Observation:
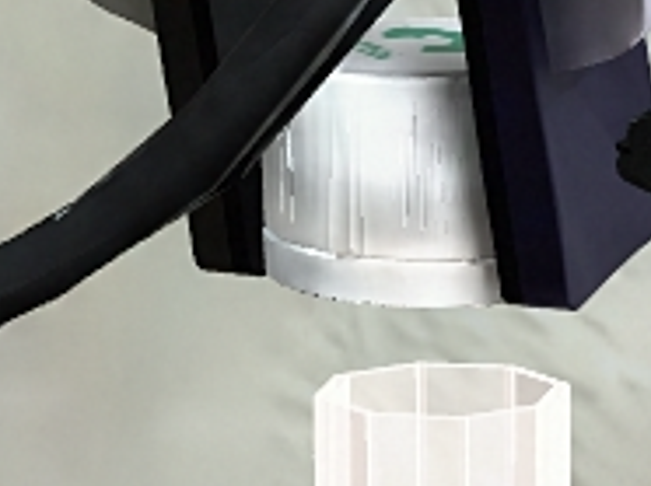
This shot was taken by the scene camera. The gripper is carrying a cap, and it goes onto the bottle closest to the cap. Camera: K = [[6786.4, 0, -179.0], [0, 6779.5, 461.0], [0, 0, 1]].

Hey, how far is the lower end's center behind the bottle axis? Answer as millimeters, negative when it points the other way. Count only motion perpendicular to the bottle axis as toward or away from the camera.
-3.8
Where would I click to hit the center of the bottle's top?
(441, 389)
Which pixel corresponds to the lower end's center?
(427, 276)
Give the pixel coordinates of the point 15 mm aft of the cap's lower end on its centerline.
(424, 126)
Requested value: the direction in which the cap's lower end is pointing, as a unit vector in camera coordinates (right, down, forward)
[0.04, 0.97, 0.24]
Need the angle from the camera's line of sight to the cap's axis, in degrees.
78
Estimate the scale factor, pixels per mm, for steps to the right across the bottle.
10.2
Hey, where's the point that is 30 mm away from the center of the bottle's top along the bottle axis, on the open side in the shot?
(438, 90)
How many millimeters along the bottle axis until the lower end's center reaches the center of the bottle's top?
12.3 mm
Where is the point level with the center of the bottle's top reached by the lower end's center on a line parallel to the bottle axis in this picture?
(429, 398)
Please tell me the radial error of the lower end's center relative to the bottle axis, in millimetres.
4.0
